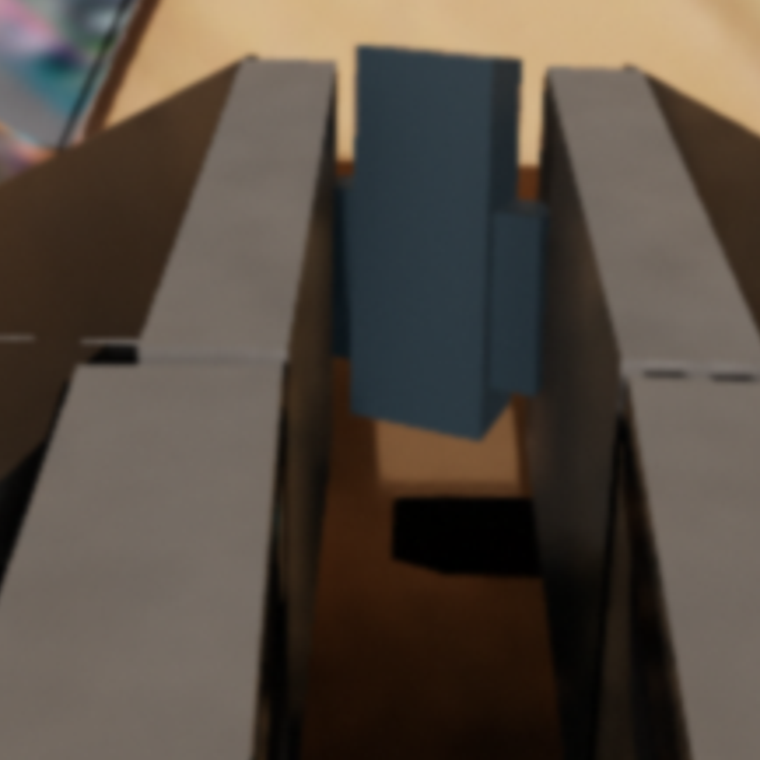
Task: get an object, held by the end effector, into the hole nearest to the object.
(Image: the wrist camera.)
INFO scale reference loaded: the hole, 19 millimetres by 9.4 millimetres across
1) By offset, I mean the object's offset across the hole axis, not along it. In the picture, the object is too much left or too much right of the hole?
Too much left
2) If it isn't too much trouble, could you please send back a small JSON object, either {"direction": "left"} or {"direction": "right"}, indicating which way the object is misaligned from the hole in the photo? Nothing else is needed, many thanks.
{"direction": "left"}
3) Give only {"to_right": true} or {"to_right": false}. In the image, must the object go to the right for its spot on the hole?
{"to_right": true}
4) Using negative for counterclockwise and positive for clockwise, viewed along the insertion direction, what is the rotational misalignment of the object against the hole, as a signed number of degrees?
+24°
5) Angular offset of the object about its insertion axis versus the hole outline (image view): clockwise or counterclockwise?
clockwise
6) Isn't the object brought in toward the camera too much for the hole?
Yes
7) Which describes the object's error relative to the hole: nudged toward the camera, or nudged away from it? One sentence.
It's nudged toward the camera.
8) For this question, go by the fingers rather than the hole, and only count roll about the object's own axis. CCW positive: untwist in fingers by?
+24°
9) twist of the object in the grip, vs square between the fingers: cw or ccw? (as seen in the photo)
cw
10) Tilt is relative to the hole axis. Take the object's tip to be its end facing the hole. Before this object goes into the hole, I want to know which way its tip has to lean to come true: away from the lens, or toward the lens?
Away from the lens
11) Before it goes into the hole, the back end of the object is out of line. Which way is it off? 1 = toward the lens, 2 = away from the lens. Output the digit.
2
